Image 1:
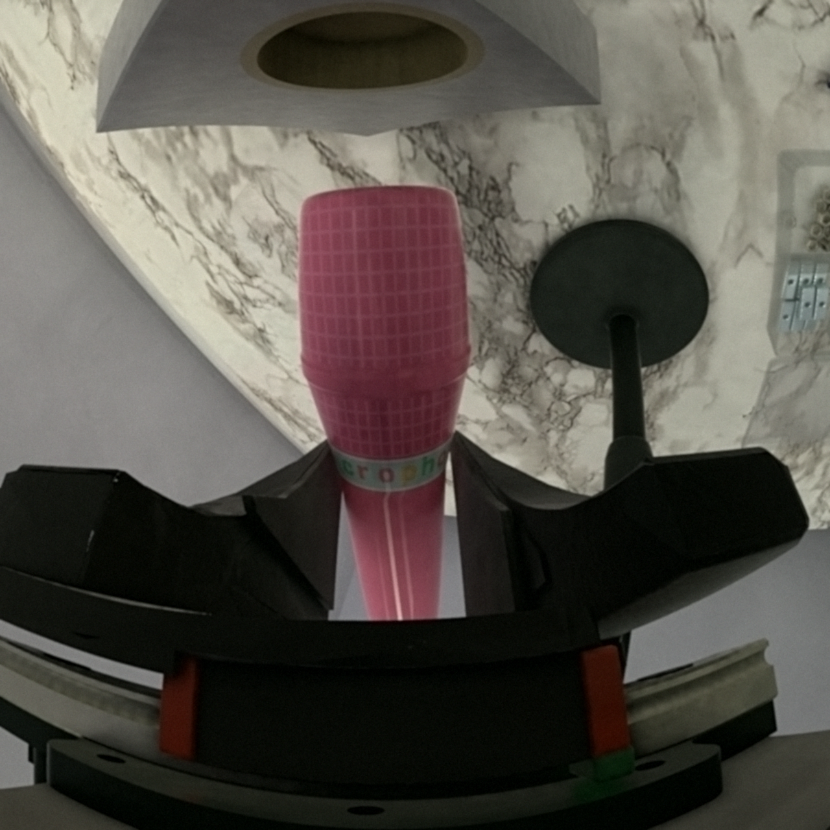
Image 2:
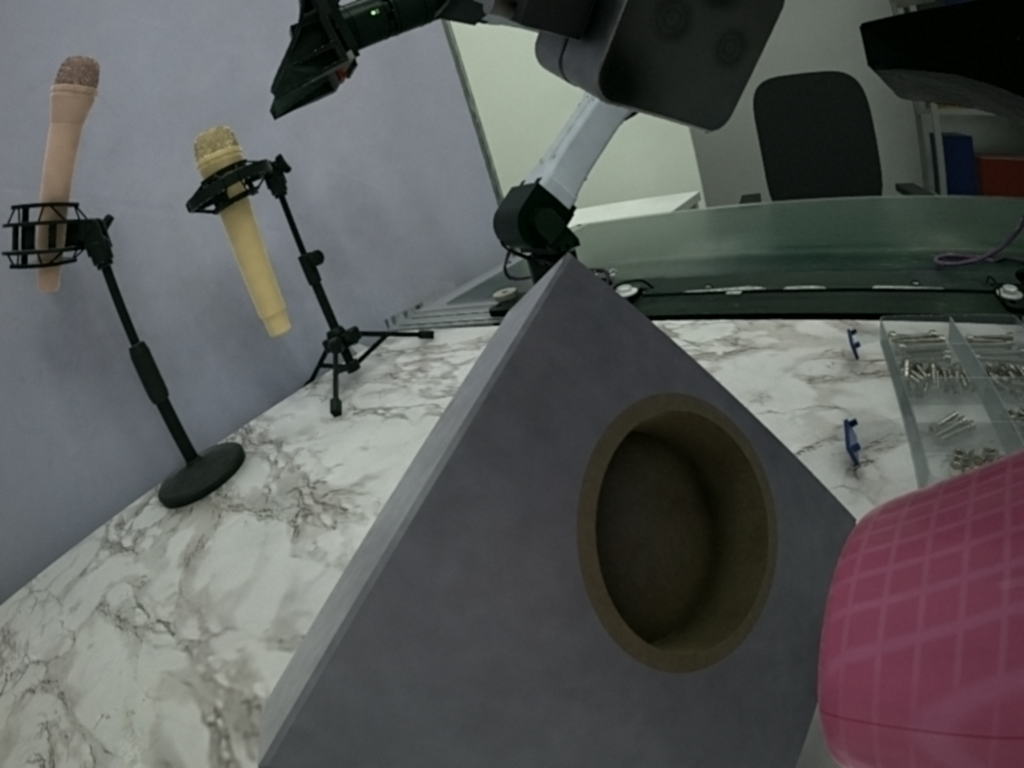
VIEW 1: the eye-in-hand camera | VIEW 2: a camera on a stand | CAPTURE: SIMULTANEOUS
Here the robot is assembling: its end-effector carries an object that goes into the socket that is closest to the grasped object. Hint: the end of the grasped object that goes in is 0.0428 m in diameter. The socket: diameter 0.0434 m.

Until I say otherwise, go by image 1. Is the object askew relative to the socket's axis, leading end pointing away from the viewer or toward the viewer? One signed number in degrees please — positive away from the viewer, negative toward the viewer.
-1
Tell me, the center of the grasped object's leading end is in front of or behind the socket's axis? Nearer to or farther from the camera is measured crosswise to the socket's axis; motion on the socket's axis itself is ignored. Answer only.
Behind
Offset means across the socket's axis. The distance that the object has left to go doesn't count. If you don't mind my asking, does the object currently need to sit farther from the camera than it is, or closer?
closer
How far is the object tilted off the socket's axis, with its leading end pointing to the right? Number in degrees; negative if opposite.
-1
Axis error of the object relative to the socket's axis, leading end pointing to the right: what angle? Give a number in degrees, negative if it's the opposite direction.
-1
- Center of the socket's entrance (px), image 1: [362, 58]
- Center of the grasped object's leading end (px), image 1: [378, 190]
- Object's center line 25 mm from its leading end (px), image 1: [382, 282]
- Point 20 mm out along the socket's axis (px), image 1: [363, 142]
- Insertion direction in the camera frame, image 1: [-0.01, -0.90, -0.44]
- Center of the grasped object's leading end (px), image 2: [871, 638]
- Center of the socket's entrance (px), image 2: [696, 530]
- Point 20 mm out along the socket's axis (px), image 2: [791, 515]
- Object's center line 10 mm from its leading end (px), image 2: [933, 636]
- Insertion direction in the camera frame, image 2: [-0.43, 0.31, 0.85]
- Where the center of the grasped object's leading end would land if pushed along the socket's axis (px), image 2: [730, 636]
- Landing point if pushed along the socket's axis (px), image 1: [376, 88]
